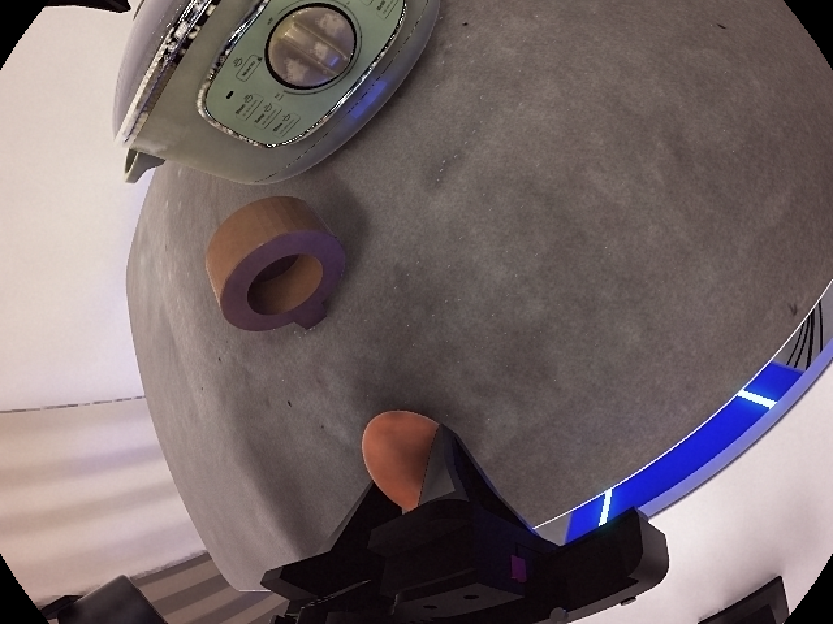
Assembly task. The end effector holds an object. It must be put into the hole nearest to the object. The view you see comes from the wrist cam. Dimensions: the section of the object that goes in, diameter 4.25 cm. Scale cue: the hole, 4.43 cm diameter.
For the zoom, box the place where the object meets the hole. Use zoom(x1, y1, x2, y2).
zoom(70, 170, 480, 580)
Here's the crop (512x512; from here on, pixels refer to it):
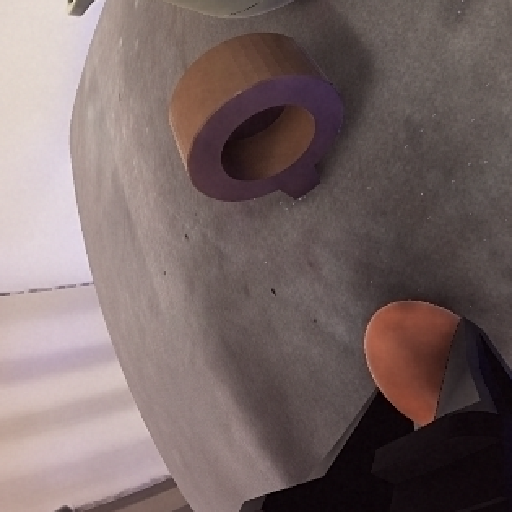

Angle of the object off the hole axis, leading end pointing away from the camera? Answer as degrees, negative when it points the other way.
1

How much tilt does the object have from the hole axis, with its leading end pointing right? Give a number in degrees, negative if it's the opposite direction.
-10

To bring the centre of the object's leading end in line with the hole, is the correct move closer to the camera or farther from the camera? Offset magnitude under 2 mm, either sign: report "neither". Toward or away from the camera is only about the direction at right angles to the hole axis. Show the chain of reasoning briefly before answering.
Leading end at x=377, y=312, hole at x=269, y=145
Gap along the axis ≈ 79.2 mm
Pushed straight in, it lands at x=283, y=166
Its miss has a component of 25.5 px farther from the camera
Scale that way ≈ 1.29 px/mm
Offset = 25.5 / 1.29 = 19.8 mm
Answer: Closer
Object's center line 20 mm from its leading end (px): x=413, y=348
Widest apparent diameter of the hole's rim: 104 px
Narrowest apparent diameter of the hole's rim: 62 px
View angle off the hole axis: 53 degrees
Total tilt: 10 degrees
